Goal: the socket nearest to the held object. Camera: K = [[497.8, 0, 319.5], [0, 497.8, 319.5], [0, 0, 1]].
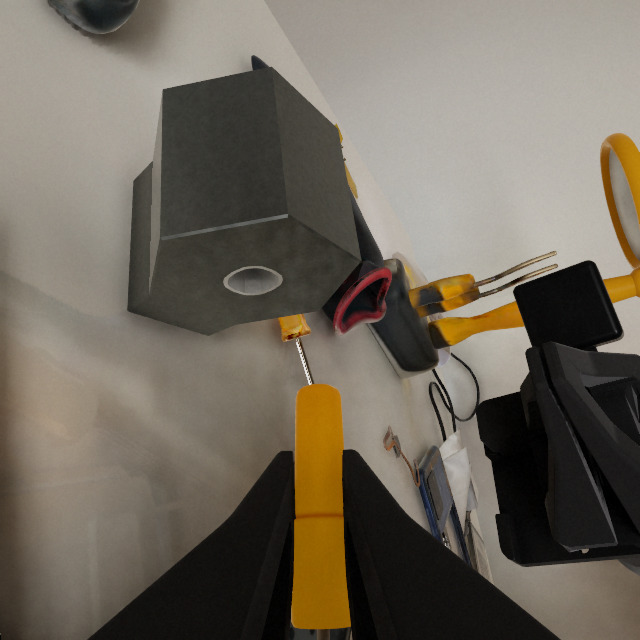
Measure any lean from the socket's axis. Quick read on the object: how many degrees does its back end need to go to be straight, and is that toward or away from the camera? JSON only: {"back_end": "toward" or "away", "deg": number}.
{"back_end": "away", "deg": 1.7}
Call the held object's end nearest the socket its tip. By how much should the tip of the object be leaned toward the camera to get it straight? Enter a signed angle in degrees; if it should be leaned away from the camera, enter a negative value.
1.7°
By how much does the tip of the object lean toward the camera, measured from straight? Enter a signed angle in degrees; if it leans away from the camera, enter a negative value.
-1.7°
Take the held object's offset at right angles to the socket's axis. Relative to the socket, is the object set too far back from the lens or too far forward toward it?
Too far forward toward the lens, 0.9 mm.
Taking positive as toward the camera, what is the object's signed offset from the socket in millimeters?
+0.9 mm
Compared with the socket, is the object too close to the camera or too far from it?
Too close
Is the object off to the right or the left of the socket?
It's off to the right.
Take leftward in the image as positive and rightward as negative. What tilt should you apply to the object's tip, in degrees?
5.7°
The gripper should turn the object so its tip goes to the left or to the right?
So the tip goes to the left.
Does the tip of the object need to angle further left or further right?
Further left
